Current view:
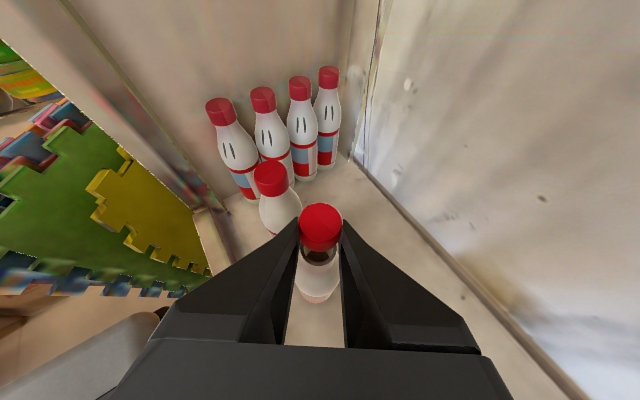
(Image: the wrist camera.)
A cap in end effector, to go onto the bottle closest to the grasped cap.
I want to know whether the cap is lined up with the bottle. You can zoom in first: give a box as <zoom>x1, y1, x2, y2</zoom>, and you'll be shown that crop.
<zoom>260, 190, 370, 300</zoom>
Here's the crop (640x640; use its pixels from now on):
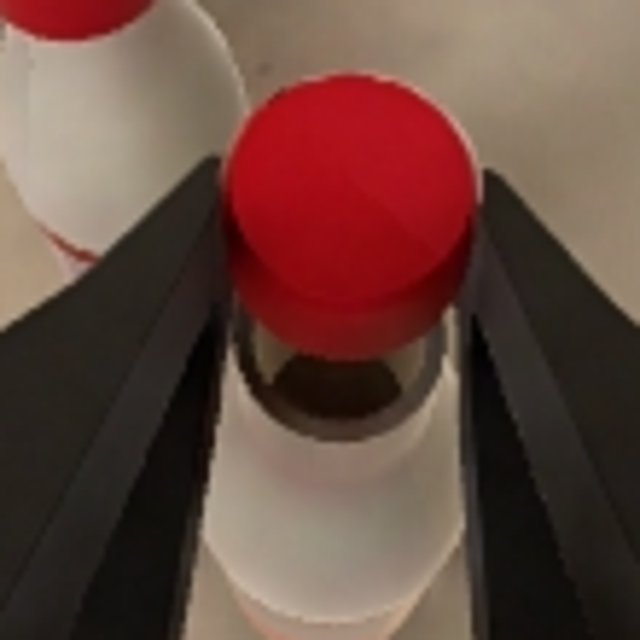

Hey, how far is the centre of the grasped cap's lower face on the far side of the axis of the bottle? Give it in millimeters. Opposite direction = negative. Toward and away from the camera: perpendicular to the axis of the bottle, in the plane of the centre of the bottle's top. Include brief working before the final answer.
Lower end at (347, 238), bottle at (340, 333)
Gap along the axis ≈ 1.6 mm
Pushed straight on, it lands at (347, 244)
Its miss has a component of 88.8 px to the far side
Scale that way ≈ 9.46 px/mm
Offset = 88.8 / 9.46 = 9.4 mm
=> 9.4

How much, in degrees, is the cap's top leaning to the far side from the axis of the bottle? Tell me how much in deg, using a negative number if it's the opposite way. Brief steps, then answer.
If it were straight, the cap would be seen about 23° from end-on
It's seen about 22° from end-on
Its top leans 23 - 22 = 1° to the near side, so its lower end points to the far side
=> -1
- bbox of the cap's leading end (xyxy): [225, 130, 470, 360]
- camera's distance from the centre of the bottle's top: 11.5 cm
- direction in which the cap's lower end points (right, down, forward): [-0.03, 0.51, 0.86]
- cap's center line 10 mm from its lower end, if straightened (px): (350, 197)
